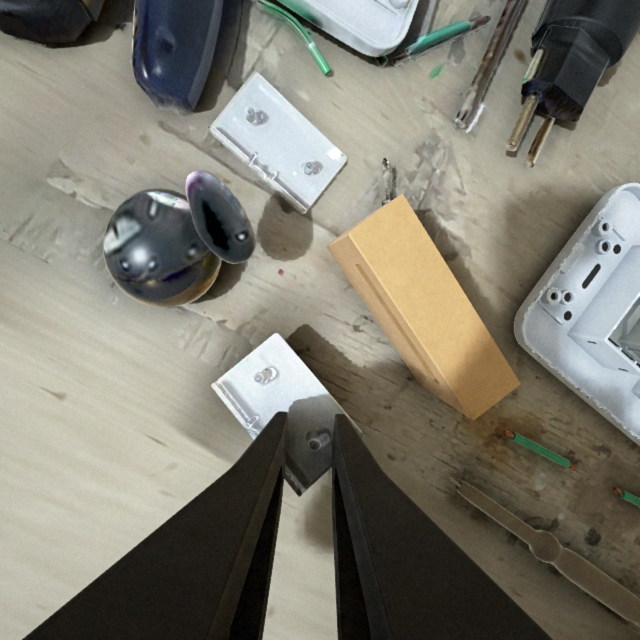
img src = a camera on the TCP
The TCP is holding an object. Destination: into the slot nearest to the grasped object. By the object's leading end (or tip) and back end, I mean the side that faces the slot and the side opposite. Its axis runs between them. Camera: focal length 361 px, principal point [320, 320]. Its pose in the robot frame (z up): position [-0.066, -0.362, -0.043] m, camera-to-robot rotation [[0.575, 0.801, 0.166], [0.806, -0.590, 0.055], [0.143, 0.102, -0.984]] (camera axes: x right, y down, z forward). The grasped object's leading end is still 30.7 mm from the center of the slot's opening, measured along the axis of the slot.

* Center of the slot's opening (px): [398, 325]
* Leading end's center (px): [320, 382]
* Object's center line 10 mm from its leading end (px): [296, 403]
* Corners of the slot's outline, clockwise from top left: [354, 264], [359, 263], [440, 385], [432, 380]
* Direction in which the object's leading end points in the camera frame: [0.76, -0.63, 0.17]
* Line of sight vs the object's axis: 86°
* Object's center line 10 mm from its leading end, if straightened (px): [294, 401]
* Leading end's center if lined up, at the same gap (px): [320, 383]
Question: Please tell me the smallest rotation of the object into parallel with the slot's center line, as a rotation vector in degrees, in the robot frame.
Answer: [7, 0, -2]
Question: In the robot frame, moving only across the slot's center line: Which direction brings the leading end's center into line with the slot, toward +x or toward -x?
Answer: -x
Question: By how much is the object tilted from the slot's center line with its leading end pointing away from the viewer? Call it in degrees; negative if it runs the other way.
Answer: 6
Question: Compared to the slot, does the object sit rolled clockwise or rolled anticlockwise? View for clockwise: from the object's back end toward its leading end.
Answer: Anticlockwise
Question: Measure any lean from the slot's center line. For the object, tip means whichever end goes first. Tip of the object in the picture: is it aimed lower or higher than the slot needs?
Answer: higher
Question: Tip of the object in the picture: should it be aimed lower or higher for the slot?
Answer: lower
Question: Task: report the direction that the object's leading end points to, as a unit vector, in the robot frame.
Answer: [-0.04, 0.99, -0.12]
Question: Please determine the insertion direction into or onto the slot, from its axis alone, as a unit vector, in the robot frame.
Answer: [0.00, 1.00, 0.00]
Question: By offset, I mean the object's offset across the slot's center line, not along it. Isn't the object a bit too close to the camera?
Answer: No
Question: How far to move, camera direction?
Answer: 3.2 mm toward the camera.
